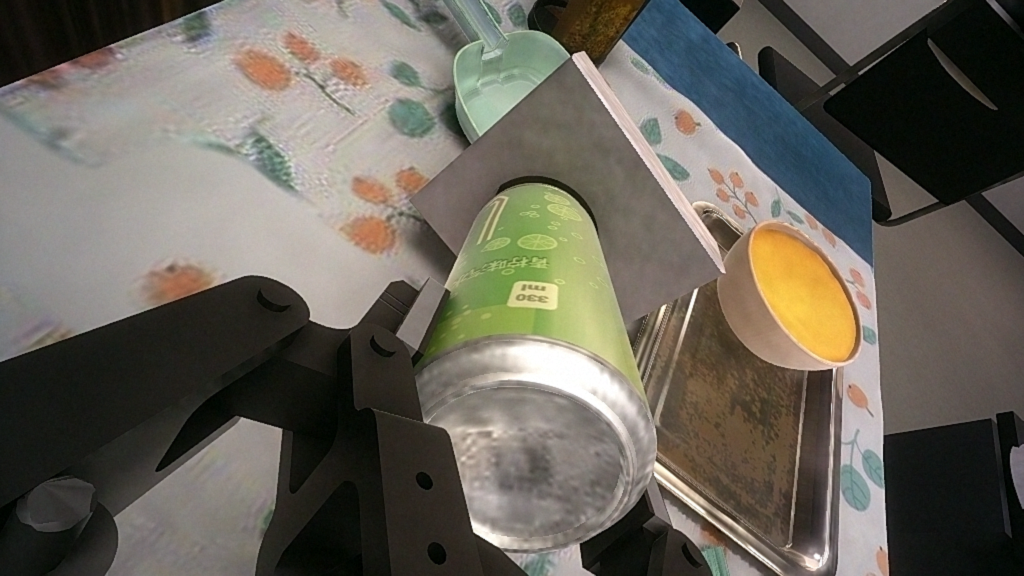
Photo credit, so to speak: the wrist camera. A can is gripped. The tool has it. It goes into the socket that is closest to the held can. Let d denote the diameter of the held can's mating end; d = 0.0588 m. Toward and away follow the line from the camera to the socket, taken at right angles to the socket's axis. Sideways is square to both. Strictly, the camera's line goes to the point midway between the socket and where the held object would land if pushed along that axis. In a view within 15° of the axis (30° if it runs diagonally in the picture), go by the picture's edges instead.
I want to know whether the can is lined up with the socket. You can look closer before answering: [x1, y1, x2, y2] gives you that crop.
[210, 56, 730, 576]
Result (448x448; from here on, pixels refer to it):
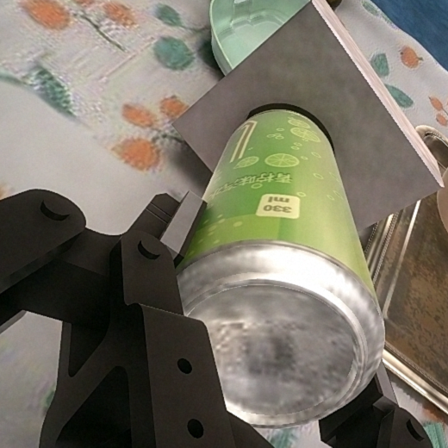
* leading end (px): [278, 159]
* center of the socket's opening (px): [280, 156]
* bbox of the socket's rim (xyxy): [230, 103, 334, 203]
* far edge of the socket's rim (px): [258, 196]
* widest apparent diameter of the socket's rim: 107 px
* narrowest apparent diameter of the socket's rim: 97 px
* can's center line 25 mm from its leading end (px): [277, 175]
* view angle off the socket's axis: 25°
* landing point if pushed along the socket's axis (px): [280, 155]

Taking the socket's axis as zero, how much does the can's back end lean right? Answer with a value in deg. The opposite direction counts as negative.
8

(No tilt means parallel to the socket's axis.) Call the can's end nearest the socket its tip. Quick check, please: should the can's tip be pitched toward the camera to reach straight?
Yes

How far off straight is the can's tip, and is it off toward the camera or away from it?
9°, away from the camera
